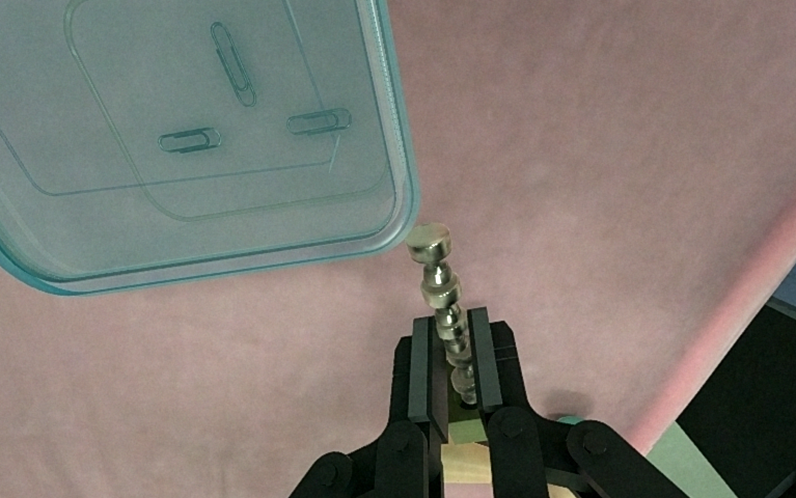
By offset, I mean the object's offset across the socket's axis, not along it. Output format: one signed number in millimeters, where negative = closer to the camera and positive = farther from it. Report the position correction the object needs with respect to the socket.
3.6
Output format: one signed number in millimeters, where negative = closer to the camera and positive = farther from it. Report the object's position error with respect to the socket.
-3.6
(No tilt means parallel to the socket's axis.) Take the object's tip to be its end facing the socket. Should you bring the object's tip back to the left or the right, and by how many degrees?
The left, 1.8°
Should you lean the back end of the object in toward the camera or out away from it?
toward
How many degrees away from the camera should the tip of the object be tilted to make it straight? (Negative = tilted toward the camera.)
13.5°
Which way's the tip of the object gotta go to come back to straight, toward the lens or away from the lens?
Away
